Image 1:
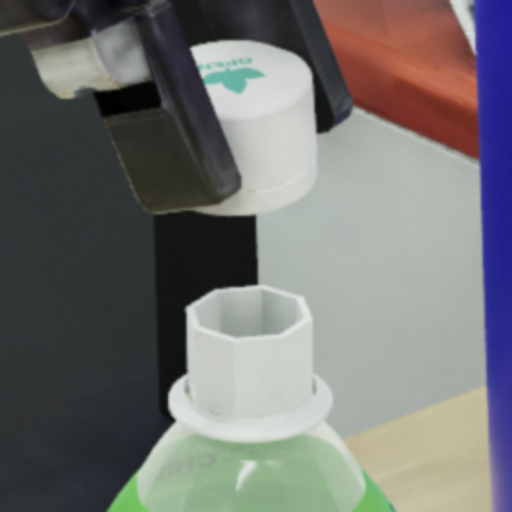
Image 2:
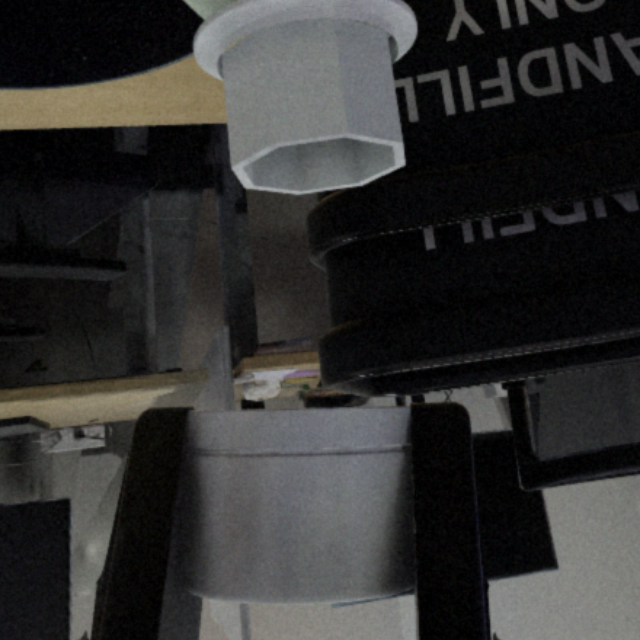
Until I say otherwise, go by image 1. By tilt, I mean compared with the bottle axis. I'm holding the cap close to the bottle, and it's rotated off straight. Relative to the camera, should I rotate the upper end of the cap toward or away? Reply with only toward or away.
away
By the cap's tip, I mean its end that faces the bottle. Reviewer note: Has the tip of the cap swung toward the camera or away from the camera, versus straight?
The tip has swung 7° away from the camera.
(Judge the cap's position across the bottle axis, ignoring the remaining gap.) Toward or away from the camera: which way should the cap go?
Away from the camera
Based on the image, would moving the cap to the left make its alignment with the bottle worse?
Yes
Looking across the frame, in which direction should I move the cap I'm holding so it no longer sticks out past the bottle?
To the right.
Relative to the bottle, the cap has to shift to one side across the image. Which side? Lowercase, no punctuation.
right
